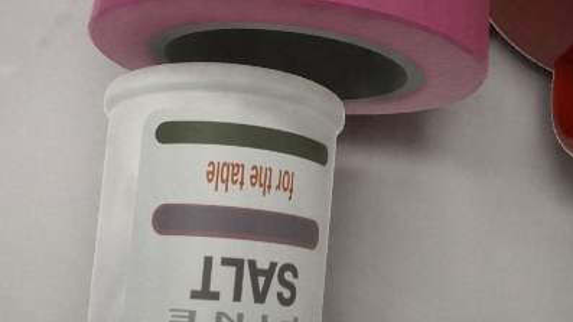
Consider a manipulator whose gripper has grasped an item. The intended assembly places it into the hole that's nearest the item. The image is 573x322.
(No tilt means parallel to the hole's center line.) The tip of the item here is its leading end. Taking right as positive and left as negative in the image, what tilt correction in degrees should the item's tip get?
3°

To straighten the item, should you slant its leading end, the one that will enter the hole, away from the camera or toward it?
toward

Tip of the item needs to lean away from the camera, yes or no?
No

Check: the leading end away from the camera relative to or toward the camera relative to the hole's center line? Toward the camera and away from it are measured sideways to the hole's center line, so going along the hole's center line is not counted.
away

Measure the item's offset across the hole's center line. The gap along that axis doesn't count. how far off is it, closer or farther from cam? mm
farther, 4 mm
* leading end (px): [226, 100]
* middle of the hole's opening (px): [284, 69]
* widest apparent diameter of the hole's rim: 245 px
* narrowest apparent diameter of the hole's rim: 66 px
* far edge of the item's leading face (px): [226, 130]
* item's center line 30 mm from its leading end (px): [209, 268]
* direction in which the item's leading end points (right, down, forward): [0.07, -0.91, 0.42]
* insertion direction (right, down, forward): [0.12, -0.93, 0.34]
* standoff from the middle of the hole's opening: 6 mm
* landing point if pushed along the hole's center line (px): [231, 68]
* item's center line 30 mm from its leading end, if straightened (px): [202, 268]
